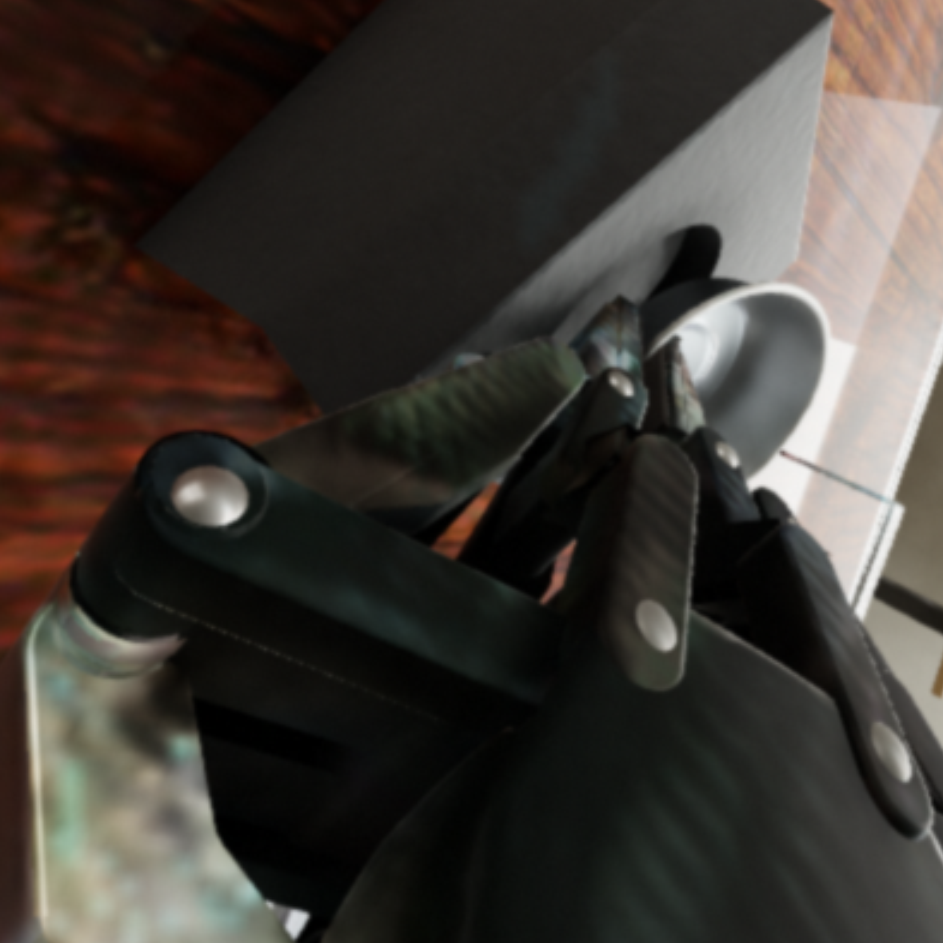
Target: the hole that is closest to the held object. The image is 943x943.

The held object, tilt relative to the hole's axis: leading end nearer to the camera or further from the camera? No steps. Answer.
Further
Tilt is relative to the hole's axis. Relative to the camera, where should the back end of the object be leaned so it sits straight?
Away from the camera
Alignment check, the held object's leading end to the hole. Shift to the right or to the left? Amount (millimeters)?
Left, 1 mm
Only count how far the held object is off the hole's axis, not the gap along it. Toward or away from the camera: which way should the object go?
Toward the camera
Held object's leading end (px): [669, 365]
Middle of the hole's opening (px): [627, 325]
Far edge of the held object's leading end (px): [708, 405]
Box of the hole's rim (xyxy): [520, 224, 721, 420]
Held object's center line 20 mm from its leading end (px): [713, 411]
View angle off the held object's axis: 53°
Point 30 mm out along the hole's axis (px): [708, 409]
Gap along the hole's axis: 12 mm
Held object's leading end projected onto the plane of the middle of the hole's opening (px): [638, 333]
